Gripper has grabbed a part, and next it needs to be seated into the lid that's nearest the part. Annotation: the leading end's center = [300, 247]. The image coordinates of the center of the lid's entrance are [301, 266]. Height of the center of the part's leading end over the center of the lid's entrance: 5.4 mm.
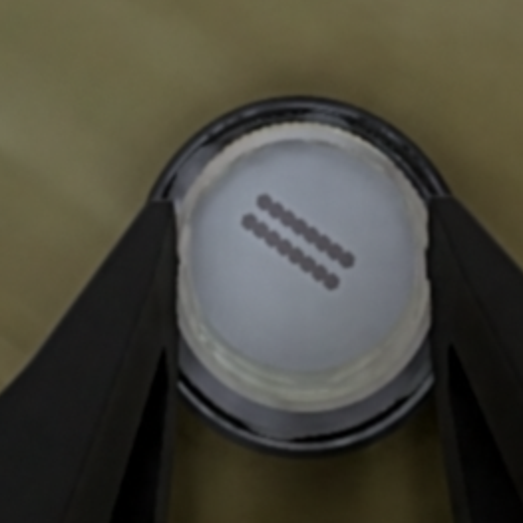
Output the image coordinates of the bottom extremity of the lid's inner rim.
[304, 450]
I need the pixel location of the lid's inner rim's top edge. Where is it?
[297, 102]
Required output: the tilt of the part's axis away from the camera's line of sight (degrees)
11 deg
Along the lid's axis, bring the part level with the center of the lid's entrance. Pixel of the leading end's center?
[299, 248]
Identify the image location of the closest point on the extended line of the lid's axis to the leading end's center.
[302, 265]
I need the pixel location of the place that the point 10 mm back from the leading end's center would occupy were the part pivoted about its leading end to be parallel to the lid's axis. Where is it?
[302, 245]
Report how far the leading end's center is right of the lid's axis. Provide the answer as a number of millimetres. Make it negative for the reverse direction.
-0.1
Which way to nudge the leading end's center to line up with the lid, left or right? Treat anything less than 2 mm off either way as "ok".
ok
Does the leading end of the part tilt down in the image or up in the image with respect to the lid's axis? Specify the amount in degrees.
Up, 12 deg
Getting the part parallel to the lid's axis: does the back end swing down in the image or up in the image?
Up
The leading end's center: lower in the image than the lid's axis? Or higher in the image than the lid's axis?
Higher
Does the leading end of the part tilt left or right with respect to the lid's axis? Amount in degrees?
Right, 1 deg
